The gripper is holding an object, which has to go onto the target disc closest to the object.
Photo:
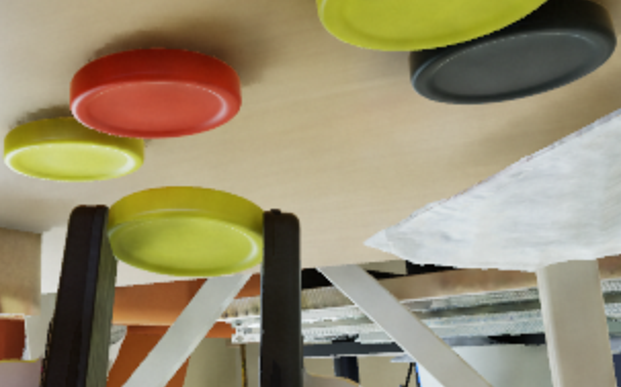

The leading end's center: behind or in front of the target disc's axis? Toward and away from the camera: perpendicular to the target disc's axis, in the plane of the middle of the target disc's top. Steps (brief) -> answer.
Leading end at (188, 222), target disc at (156, 112)
Gap along the axis ≈ 19.0 mm
Pushed straight on, it lands at (184, 128)
Its miss has a component of 16.9 px away from the viewer
Scale that way ≈ 1.83 px/mm
Offset = 16.9 / 1.83 = 9.2 mm
Answer: Behind
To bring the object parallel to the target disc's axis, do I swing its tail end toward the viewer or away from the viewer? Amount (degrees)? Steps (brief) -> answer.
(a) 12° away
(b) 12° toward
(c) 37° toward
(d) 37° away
If it were straight, the object would be seen about 78° from end-on
It's seen about 66° from end-on
Its tail end leans 78 - 66 = 12° toward the viewer, so its leading end points away from the viewer
Answer: a
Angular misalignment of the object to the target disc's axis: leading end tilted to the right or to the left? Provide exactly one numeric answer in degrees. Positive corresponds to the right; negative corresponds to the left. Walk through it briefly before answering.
Leading end at (188, 222)
10 mm back along its center line: (185, 271)
If it were straight, that would be at (190, 274)
The difference has a component of 4.6 px to the left
At about 5.38 px/mm, that's 4.6 / 5.38 = 0.9 mm
Its tail end leans asin(0.9 / 10) = 5° that way, so its leading end points to the right
Answer: 5
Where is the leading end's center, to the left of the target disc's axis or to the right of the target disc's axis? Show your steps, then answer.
Leading end at (188, 222), target disc at (156, 112)
Gap along the axis ≈ 19.0 mm
Pushed straight on, it lands at (184, 128)
Its miss has a component of 27.4 px to the right
Scale that way ≈ 5.2 px/mm
Offset = 27.4 / 5.2 = 5.3 mm
Answer: Right
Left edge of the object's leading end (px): (105, 218)
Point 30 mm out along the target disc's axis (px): (161, 273)
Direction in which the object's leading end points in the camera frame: [0.04, -0.88, 0.47]
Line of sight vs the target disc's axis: 69°
